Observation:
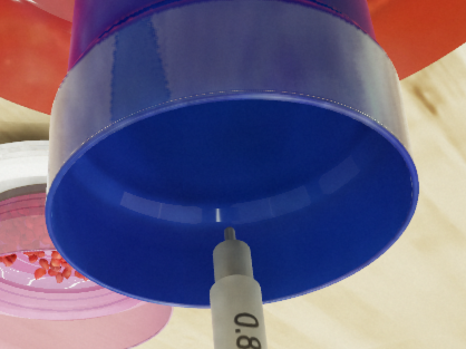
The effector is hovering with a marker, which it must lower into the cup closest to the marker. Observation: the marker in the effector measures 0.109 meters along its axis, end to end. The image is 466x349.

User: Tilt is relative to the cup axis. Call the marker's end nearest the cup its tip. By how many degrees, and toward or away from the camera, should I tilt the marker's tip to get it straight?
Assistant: 13 degrees, toward the camera.
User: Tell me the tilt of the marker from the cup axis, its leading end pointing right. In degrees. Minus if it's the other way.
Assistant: -1
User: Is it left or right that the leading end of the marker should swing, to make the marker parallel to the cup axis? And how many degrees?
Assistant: right, 1 degree
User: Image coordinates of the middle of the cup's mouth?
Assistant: x=229, y=219
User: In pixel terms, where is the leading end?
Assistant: x=229, y=228
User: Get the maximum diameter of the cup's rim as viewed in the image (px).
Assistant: 363 px
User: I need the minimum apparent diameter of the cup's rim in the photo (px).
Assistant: 201 px
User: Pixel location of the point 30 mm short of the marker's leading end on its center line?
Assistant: x=238, y=323
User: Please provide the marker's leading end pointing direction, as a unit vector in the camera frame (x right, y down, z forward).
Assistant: [-0.01, -0.81, 0.59]
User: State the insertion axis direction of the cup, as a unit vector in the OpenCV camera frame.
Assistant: [-0.02, -0.92, 0.38]
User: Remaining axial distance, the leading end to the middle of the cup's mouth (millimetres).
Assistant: 2 mm
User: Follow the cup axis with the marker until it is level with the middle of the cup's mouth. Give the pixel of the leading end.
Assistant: x=228, y=219
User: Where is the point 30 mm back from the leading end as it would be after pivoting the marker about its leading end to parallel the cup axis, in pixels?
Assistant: x=236, y=340
